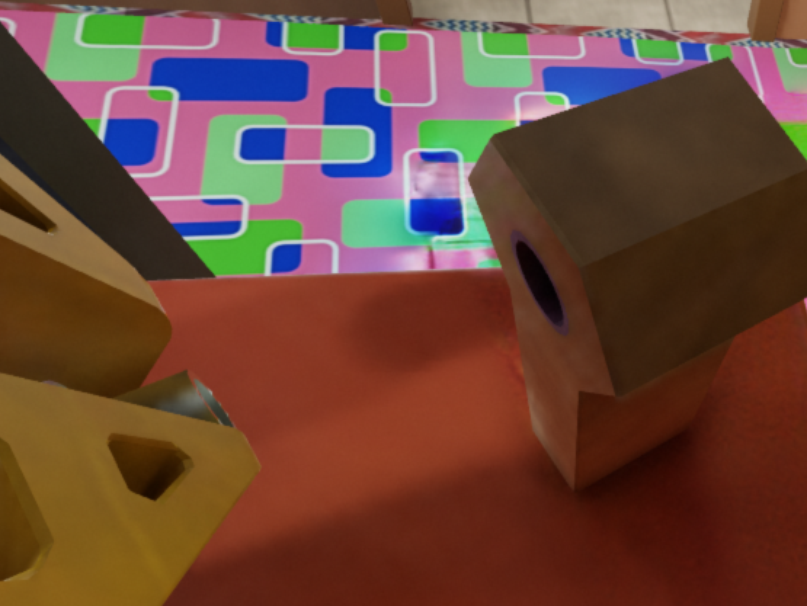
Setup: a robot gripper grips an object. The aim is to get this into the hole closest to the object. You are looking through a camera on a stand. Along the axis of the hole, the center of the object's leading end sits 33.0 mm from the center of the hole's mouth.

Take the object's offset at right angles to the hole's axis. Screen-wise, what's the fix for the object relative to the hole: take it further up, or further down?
Take it further down on the screen.

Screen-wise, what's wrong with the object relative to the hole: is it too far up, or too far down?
It's too far up on the screen.

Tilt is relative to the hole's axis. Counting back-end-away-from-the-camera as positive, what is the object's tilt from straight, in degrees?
-2.3 degrees

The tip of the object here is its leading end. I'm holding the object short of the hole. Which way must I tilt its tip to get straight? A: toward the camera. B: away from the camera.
A

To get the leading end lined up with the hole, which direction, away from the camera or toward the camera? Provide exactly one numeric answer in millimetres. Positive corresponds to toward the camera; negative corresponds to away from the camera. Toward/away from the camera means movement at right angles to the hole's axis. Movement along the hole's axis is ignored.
3.0

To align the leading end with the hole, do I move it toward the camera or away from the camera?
toward
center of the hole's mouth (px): (539, 284)
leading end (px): (215, 407)
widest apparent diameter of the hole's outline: 97 px
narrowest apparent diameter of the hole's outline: 22 px
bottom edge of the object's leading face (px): (242, 443)
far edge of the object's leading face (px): (221, 405)
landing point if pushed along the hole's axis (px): (527, 275)
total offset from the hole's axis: 3.3 mm
